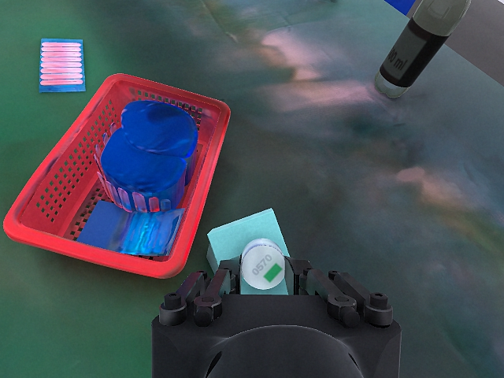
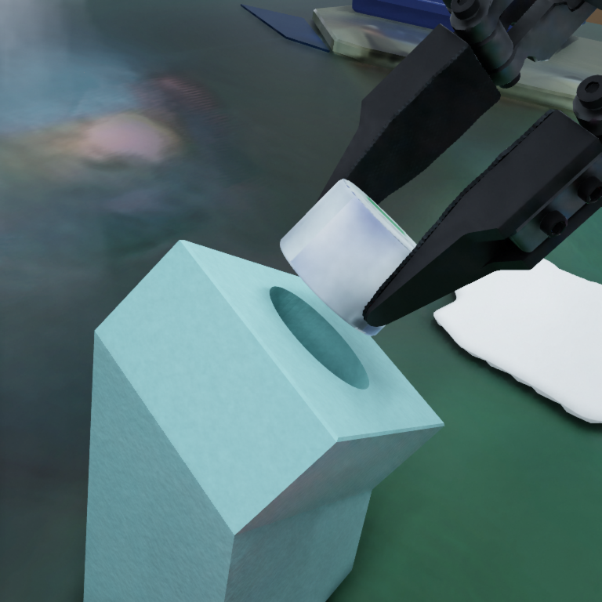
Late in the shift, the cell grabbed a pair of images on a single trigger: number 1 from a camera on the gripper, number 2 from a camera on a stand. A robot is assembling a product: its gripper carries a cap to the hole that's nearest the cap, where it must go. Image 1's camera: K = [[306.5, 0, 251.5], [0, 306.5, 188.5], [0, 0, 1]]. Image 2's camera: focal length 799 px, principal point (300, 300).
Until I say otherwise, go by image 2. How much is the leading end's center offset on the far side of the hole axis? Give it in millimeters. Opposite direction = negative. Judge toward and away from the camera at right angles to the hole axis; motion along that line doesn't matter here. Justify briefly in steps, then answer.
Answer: Image 2: leading end at (327, 288), hole at (320, 336)
Image 1: leading end at (262, 259), hole at (258, 266)
Let g be the gap along the axis, d the offset away from image 2's camera, and s the offset downward in image 2
s ≈ -7.3 mm
In image 2 it looks 9.4 mm out along the axis: 0.97 g + 0.25 d = 9.4
In image 1 it looks -5.3 mm out along the axis: 0.26 g + 0.77 d + 0.59 s = -5.3
Solving: g = 11.0 mm, d = -5.0 mm
So: -5.0
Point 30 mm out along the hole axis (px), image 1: (259, 277)
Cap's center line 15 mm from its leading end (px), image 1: (262, 264)
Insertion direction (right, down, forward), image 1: [0.01, -0.01, 1.00]
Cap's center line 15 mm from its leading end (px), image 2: (371, 244)
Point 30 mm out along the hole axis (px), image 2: (406, 253)
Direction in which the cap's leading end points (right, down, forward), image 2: [-0.69, 0.69, 0.22]
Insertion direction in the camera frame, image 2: [-0.69, 0.68, 0.24]
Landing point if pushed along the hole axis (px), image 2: (296, 319)
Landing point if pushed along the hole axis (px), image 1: (261, 255)
